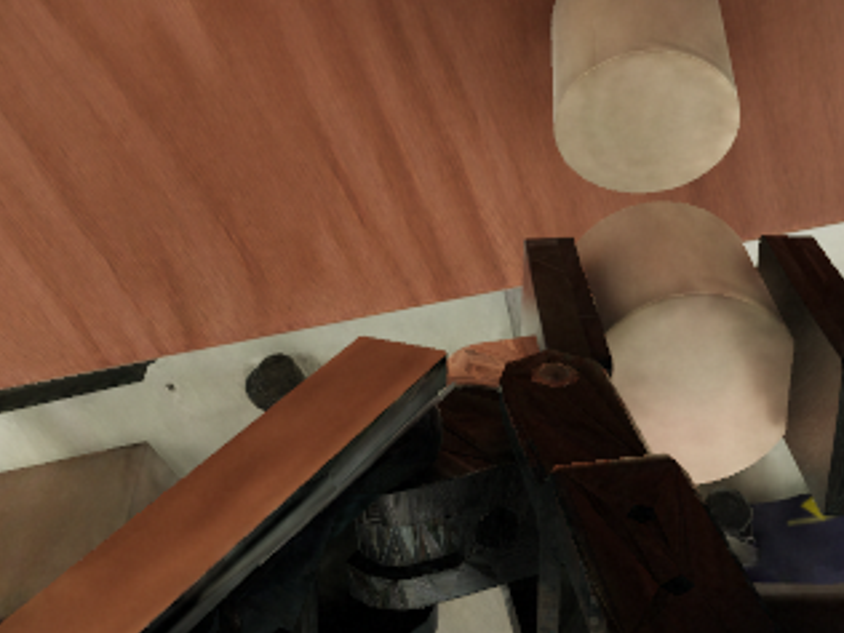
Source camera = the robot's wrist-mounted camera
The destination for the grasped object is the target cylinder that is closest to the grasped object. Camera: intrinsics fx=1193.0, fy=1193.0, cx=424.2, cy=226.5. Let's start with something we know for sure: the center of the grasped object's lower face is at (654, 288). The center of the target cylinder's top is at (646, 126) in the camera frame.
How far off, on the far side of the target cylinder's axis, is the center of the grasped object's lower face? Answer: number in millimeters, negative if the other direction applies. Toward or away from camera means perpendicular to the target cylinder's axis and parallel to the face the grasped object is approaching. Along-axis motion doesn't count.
+12.1
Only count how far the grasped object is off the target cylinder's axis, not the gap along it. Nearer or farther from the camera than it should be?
farther
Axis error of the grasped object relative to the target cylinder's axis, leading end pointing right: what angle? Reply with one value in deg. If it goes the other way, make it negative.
-7
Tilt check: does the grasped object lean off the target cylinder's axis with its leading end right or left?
Left
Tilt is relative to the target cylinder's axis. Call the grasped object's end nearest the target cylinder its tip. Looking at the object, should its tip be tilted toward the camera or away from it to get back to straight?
toward
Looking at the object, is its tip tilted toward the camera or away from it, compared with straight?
away
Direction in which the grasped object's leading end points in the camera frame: [0.00, -0.41, 0.91]
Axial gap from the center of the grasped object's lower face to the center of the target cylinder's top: 23.3 mm
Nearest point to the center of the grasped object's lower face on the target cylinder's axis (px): (659, 229)
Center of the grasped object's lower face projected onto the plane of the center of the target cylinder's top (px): (641, 185)
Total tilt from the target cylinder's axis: 20°
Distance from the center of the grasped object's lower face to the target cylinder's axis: 12.3 mm
